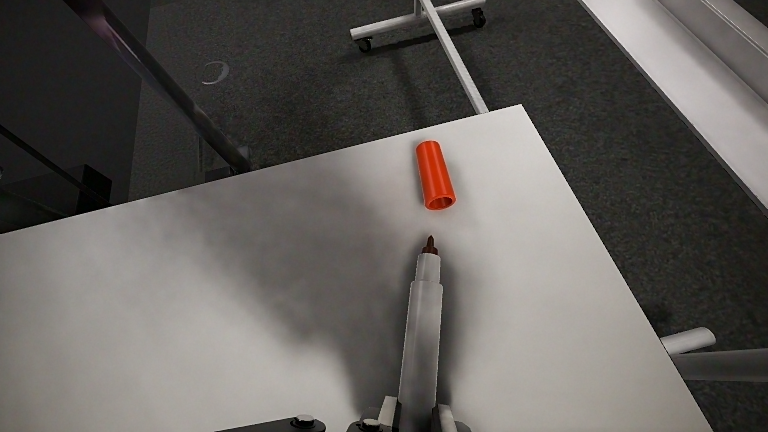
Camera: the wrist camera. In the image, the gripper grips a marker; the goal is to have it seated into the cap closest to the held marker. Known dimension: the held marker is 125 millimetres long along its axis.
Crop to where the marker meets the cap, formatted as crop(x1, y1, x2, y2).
crop(370, 190, 480, 300)
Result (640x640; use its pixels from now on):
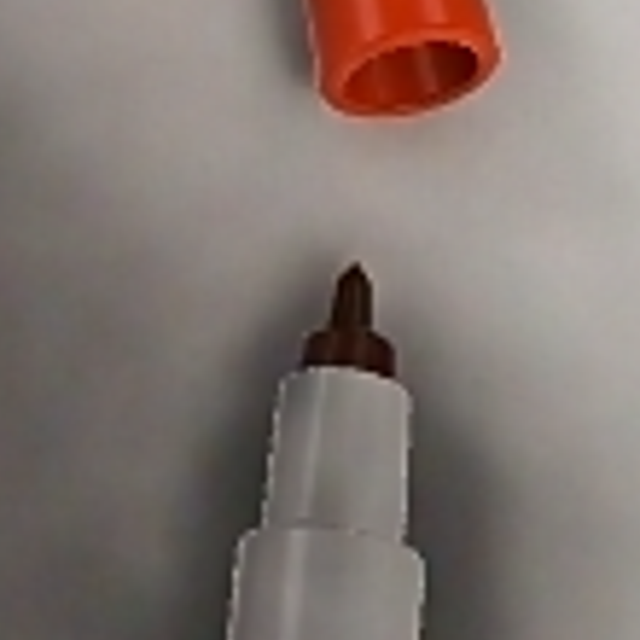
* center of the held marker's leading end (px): (356, 261)
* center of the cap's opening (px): (411, 77)
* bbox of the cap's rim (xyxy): [345, 43, 478, 109]
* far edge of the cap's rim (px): (416, 105)
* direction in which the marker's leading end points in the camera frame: [0.15, -0.88, 0.45]
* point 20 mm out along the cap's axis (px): (460, 282)
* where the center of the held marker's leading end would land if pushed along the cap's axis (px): (322, 106)
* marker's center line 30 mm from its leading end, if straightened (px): (428, 601)
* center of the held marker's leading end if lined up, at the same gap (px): (448, 233)

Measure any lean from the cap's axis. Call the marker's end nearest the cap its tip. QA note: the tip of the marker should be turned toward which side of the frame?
Left
